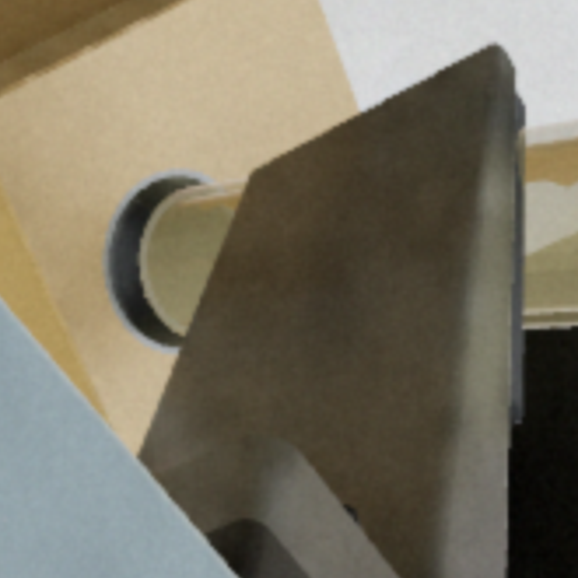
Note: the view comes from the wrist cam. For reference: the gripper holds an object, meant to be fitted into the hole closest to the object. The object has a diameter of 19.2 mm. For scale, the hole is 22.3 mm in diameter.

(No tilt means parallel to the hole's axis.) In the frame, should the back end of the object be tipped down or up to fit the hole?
down

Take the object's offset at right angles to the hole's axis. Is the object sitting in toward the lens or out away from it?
in
